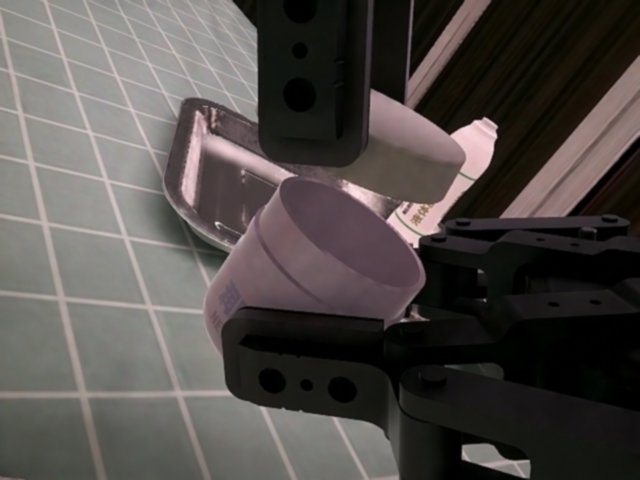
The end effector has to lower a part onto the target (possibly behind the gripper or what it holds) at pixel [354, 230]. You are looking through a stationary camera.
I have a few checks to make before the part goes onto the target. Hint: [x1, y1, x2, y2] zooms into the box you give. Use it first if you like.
[110, 0, 450, 340]
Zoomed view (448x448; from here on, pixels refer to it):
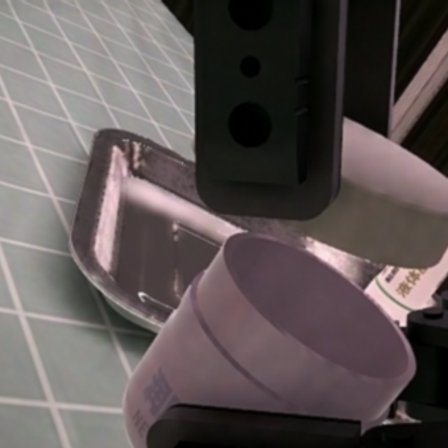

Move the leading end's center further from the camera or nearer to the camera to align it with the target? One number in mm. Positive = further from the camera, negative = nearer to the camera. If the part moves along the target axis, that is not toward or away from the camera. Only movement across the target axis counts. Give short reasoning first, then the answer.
Leading end at (318, 196), target at (322, 303)
Gap along the axis ≈ 16.1 mm
Pushed straight on, it lands at (274, 260)
Its miss has a component of 7.4 px further from the camera
Scale that way ≈ 1.83 px/mm
Offset = 7.4 / 1.83 = 4.0 mm
So: -4.0

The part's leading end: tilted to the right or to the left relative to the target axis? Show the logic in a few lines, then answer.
Leading end at (318, 196)
10 mm back along its center line: (341, 149)
If it were straight, that would be at (347, 153)
The difference has a component of 7.4 px to the left
At about 5.31 px/mm, that's 7.4 / 5.31 = 1.4 mm
Its top leans asin(1.4 / 10) = 8° that way, so its leading end points to the right
So: right

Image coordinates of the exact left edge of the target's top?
(227, 236)

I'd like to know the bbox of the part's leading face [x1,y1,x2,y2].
[191, 132, 439, 269]

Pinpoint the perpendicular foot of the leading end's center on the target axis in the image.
(369, 239)
